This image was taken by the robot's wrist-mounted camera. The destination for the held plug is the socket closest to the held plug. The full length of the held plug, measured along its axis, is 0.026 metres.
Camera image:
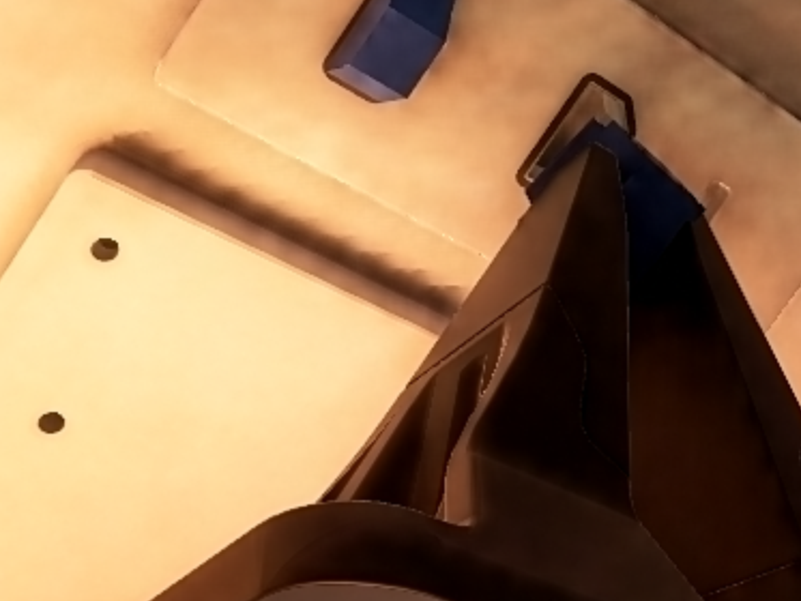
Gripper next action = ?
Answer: Move the held plug 2 mm right and 2 mm up in the image. Then push it straight in.
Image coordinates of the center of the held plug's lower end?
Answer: [575, 168]
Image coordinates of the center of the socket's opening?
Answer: [583, 145]
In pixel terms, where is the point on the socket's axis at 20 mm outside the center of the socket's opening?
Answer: [619, 192]
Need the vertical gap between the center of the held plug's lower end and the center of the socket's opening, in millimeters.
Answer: 4
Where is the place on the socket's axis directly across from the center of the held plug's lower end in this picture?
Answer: [589, 153]
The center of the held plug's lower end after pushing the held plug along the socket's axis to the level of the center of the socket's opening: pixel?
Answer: [569, 160]
